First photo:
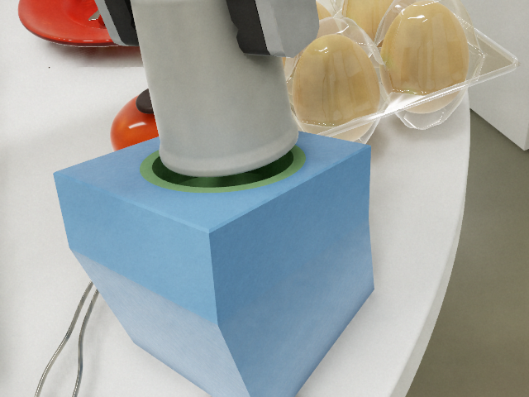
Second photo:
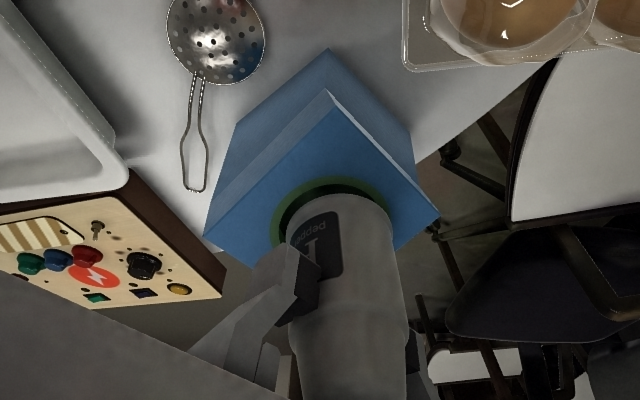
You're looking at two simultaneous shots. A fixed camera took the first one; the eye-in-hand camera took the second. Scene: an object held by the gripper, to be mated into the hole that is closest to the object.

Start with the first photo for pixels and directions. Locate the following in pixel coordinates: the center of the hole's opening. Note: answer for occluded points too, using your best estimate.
(223, 159)
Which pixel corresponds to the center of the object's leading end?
(229, 143)
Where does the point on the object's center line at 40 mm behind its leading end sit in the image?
(205, 20)
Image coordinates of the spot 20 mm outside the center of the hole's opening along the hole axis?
(218, 100)
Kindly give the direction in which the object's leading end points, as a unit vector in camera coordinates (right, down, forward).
[0.15, 0.85, 0.51]
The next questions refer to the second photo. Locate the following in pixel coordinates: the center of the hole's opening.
(331, 230)
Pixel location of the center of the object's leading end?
(339, 236)
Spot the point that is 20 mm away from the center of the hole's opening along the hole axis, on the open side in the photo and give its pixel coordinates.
(339, 259)
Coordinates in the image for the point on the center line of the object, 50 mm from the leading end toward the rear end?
(349, 339)
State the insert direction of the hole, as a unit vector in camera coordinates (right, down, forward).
[-0.14, -0.50, 0.86]
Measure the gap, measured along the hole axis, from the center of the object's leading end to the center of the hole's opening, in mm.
5.1 mm
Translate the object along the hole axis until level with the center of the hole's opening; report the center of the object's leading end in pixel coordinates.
(336, 229)
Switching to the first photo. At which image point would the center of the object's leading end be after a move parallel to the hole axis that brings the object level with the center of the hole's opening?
(230, 158)
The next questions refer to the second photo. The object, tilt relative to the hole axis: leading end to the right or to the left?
right
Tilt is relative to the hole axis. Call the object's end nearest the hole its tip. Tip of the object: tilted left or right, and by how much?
Right by 8°
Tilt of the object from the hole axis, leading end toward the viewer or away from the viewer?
toward
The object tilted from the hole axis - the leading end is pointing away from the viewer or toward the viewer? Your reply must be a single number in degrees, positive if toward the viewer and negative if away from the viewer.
4
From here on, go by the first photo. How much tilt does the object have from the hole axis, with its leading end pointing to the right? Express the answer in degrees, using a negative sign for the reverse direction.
6
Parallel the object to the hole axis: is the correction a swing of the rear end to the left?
no
